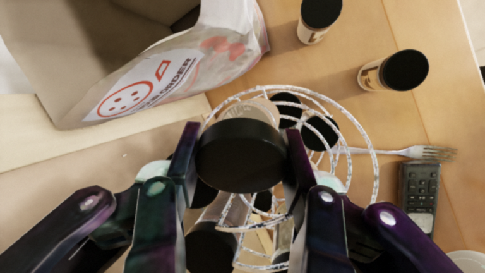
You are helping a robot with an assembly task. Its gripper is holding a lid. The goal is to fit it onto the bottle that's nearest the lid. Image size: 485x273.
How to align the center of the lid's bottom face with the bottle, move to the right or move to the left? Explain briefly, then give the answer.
Leading end at (241, 150), bottle at (246, 131)
Gap along the axis ≈ 37.4 mm
Pushed straight on, it lands at (252, 136)
Its miss has a component of 6.6 px to the right
Scale that way ≈ 1.42 px/mm
Offset = 6.6 / 1.42 = 4.6 mm
Answer: left
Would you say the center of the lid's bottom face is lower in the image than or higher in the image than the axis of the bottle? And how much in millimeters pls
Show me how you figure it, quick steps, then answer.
Leading end at (241, 150), bottle at (246, 131)
Gap along the axis ≈ 37.4 mm
Pushed straight on, it lands at (252, 136)
Its miss has a component of 4.2 px toward the bottom of the picture
Scale that way ≈ 1.41 px/mm
Offset = 4.2 / 1.41 = 3.0 mm
Answer: lower, 3.0 mm
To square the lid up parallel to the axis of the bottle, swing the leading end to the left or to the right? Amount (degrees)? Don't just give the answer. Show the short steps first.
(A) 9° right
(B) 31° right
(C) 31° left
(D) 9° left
Leading end at (241, 150)
10 mm back along its center line: (241, 166)
If it were straight, that would be at (237, 156)
The difference has a component of 3.0 px to the right
At about 2.04 px/mm, that's 3.0 / 2.04 = 1.5 mm
Its tail end leans asin(1.5 / 10) = 9° that way, so its leading end points to the left
Answer: A
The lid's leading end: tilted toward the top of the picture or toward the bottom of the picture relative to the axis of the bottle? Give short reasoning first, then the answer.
Leading end at (241, 150)
10 mm back along its center line: (241, 166)
If it were straight, that would be at (237, 156)
The difference has a component of 10.5 px toward the bottom of the picture
At about 1.99 px/mm, that's 10.5 / 1.99 = 5.3 mm
Its tail end leans asin(5.3 / 10) = 32° that way, so its leading end points toward the top of the picture
Answer: up
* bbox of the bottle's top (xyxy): [220, 105, 272, 156]
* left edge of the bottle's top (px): (220, 130)
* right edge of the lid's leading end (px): (285, 148)
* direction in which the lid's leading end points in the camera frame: [0.02, -0.70, 0.72]
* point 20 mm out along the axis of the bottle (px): (240, 137)
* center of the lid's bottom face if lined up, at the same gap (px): (233, 144)
